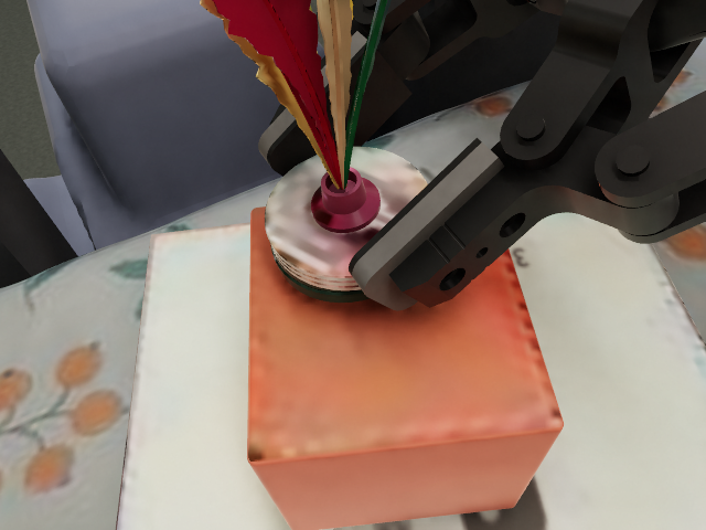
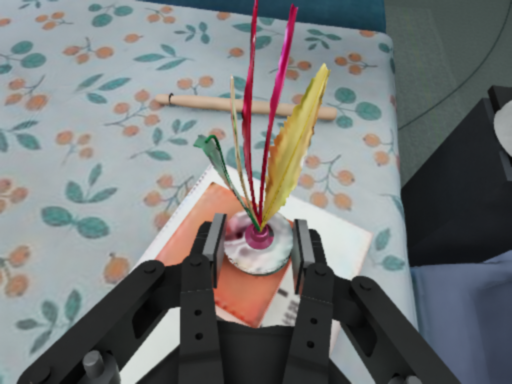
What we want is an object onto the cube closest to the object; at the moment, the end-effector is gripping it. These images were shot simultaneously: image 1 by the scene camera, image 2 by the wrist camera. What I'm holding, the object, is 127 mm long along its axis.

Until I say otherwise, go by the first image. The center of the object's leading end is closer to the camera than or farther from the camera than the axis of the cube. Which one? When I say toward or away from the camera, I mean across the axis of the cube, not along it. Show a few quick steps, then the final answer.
The first image: bottom at [349, 237], cube at [385, 300]
The second image: bottom at [259, 244], cube at [231, 245]
Let g be the gap along the axis, d the offset away from the first image's camera, and s the offset to the right in the first image
s ≈ -7.8 mm
In the first image it looks 16.1 mm out along the axis: 0.54 g + 0.84 d + 0.04 s = 16.1
In the second image it looks -2.1 mm out along the axis: 0.34 g - 0.63 d - 0.7 s = -2.1
Solving: g = 6.4 mm, d = 15.4 mm
Final answer: farther

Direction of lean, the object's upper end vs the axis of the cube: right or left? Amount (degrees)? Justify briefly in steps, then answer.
Bottom at [349, 237]
50 mm back along its center line: [314, 76]
If it were straight, that would be at [331, 68]
The difference has a component of 18.0 px left
At about 5.39 px/mm, that's 18.0 / 5.39 = 3.3 mm
Its upper end leans asin(3.3 / 50) = 4° that way, so its bottom points right
Final answer: 4 degrees left

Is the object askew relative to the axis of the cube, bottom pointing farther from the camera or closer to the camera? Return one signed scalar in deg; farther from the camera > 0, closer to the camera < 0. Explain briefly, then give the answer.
Bottom at [349, 237]
50 mm back along its center line: [314, 76]
If it were straight, that would be at [331, 68]
The difference has a component of 5.2 px closer to the camera
At about 3.3 px/mm, that's 5.2 / 3.3 = 1.6 mm
Its upper end leans asin(1.6 / 50) = 2° that way, so its bottom points farther from the camera
Final answer: +2

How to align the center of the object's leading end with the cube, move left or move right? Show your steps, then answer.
Bottom at [349, 237], cube at [385, 300]
Gap along the axis ≈ 6.3 mm
Pushed straight on, it lands at [351, 252]
Its miss has a component of 30.8 px left
Scale that way ≈ 3.92 px/mm
Offset = 30.8 / 3.92 = 7.9 mm
Final answer: right

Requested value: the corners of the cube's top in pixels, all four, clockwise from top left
[249, 205], [488, 179], [567, 427], [245, 463]

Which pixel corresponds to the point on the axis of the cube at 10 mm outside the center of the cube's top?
[384, 276]

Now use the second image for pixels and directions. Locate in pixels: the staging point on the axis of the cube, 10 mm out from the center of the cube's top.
[230, 239]

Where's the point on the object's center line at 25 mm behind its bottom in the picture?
[261, 225]

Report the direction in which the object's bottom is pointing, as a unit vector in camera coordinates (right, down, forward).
[-0.03, 0.56, 0.83]

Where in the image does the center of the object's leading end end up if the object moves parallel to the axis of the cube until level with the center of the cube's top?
[259, 248]

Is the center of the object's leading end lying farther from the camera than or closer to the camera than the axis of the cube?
closer

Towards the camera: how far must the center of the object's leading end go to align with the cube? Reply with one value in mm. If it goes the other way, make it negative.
-2.2
